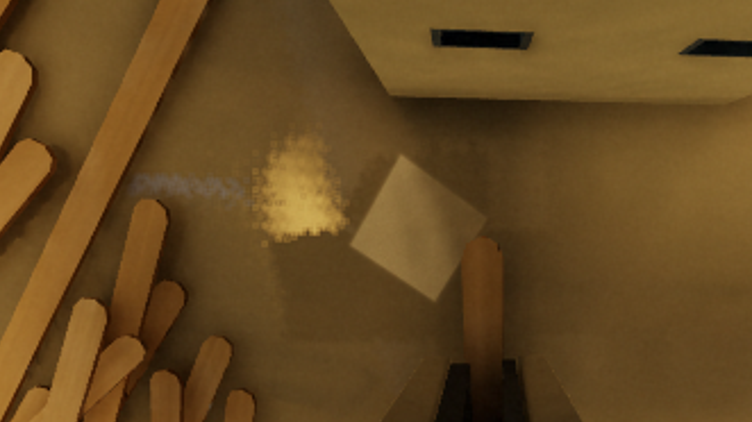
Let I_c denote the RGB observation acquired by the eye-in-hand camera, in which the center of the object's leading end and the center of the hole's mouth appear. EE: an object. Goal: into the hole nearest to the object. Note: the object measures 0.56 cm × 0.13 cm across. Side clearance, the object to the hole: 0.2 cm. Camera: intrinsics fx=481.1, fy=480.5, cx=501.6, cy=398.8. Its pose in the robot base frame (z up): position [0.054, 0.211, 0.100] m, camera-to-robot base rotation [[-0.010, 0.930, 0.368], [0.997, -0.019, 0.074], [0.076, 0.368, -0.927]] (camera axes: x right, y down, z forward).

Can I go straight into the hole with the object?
Not yet. Twist the object 14.9 deg clockwise, as seen from its rear end. Then guide it straight in.
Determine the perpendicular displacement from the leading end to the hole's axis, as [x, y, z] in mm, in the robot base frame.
[0.0, 0.0, 0.4]
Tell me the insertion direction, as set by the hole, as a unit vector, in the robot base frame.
[-1.00, 0.00, 0.00]
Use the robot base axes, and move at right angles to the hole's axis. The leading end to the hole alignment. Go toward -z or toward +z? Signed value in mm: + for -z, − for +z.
0
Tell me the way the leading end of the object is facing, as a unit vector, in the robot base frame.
[-1.00, -0.01, 0.01]
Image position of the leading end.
[482, 236]
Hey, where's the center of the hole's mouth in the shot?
[481, 39]
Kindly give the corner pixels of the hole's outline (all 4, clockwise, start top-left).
[439, 30], [524, 33], [519, 48], [441, 45]
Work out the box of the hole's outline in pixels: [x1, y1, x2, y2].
[439, 30, 524, 48]
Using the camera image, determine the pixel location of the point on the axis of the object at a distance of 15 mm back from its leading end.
[483, 343]
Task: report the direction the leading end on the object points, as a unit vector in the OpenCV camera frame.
[0.00, -0.93, -0.38]
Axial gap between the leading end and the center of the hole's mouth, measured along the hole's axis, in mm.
22 mm
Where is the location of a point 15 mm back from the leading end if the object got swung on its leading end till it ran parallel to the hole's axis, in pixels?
[482, 344]
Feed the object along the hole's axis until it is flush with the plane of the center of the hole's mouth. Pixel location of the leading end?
[481, 40]
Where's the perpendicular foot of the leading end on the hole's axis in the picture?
[482, 236]
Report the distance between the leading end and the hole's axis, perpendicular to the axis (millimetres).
0
